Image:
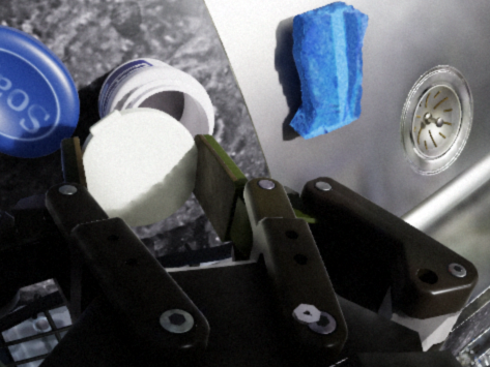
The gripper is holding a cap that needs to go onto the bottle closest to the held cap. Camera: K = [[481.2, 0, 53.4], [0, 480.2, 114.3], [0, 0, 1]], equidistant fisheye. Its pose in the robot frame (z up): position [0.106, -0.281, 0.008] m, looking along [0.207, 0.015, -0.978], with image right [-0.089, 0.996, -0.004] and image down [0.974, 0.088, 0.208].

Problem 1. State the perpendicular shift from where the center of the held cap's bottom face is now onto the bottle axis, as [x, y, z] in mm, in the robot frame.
[-8.9, 15.5, 0.0]

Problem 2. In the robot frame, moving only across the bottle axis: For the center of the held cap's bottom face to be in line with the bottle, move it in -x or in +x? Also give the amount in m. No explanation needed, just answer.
-x, 0.0089 m

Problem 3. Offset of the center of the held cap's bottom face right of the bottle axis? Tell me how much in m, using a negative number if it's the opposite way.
-0.0163

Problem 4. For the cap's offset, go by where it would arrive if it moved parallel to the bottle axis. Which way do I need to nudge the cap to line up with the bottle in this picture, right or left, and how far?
Right, 16.3 mm

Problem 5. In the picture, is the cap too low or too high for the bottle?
It's too low in the picture.

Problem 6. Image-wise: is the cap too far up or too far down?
Too far down

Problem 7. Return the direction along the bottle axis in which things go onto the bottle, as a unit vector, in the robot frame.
[0.00, 0.00, -1.00]
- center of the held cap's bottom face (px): [137, 164]
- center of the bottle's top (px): [169, 131]
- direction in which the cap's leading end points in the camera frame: [-0.03, -0.25, 0.97]
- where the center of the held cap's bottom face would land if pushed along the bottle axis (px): [129, 149]
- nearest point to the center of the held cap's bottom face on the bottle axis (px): [181, 144]
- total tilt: 3°
